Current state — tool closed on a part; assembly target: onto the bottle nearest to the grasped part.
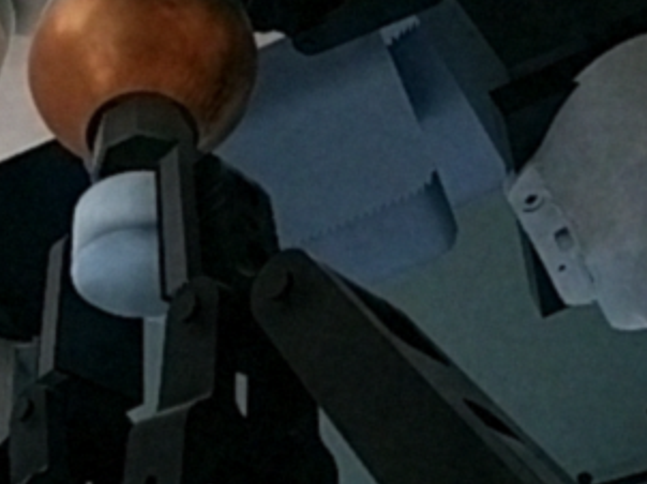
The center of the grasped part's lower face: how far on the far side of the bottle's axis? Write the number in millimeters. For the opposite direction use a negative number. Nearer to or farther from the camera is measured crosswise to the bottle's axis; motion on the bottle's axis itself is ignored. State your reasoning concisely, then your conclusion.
Leading end at (142, 216), bottle at (143, 171)
Gap along the axis ≈ 16.1 mm
Pushed straight on, it lands at (142, 170)
Its miss has a component of 0.5 px nearer to the camera
Scale that way ≈ 3.34 px/mm
Offset = 0.5 / 3.34 = 0.1 mm
=> -0.1
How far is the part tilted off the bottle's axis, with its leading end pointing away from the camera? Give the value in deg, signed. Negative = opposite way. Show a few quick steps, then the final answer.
If it were straight, the part would be seen about 42° from end-on
It's seen about 48° from end-on
Its rear end leans 48 - 42 = 6° further from the camera, so its leading end points nearer to the camera
=> -6
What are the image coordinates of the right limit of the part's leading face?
(210, 215)
